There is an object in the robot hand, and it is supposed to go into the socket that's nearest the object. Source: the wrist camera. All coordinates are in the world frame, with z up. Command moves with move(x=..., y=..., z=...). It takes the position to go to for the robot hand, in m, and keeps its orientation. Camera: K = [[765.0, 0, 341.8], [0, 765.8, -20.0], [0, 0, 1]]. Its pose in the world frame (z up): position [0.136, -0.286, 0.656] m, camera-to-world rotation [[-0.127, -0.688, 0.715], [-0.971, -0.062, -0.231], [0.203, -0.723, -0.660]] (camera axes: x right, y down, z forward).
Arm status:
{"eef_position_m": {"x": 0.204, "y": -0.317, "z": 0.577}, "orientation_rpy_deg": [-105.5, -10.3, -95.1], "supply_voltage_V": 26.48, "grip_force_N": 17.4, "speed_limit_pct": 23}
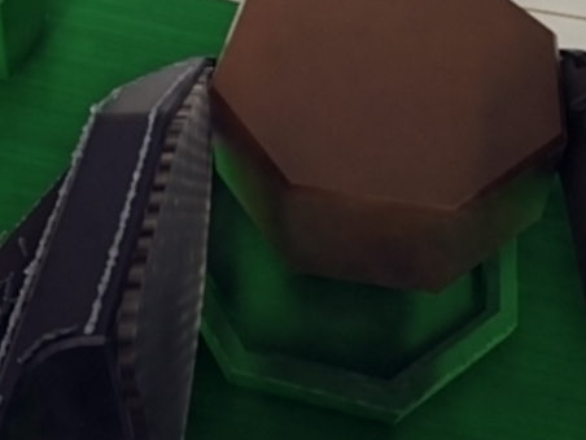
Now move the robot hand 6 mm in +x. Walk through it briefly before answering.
Now at {"x": 0.204, "y": -0.317, "z": 0.577}
Move by {"x": 0.006, "y": 0.000, "z": 0.000}
x: 0.204 + 0.006 = 0.210
y: -0.317 + 0.000 = -0.317
z: 0.577 + 0.000 = 0.577
So: move(x=0.210, y=-0.317, z=0.577)
